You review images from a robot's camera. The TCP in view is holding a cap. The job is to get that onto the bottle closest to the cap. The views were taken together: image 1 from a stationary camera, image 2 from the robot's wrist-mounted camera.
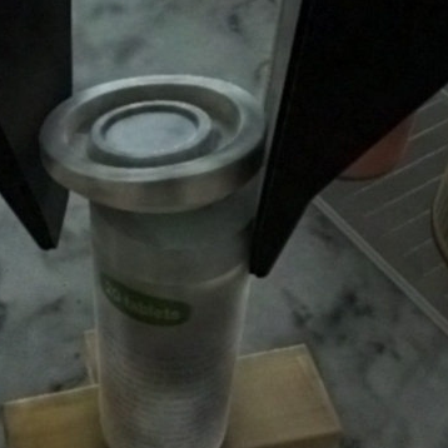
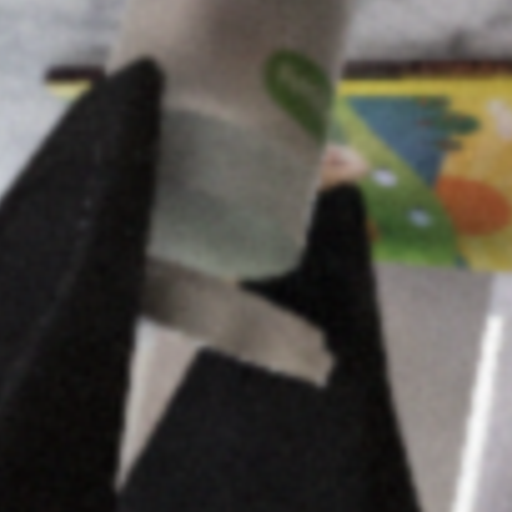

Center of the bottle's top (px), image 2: [183, 234]
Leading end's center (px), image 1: [152, 159]
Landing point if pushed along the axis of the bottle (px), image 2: [209, 245]
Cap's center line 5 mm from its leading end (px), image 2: [184, 325]
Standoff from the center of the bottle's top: 5.0 mm
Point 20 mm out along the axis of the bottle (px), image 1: [181, 85]
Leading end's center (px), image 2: [199, 285]

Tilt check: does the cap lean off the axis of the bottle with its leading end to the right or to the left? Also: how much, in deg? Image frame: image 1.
Right, 1.0°
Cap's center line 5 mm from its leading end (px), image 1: [152, 131]
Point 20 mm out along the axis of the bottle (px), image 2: [139, 396]
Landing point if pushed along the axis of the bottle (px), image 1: [151, 181]
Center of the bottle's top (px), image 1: [175, 180]

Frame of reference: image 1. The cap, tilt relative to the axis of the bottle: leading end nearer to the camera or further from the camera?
Nearer
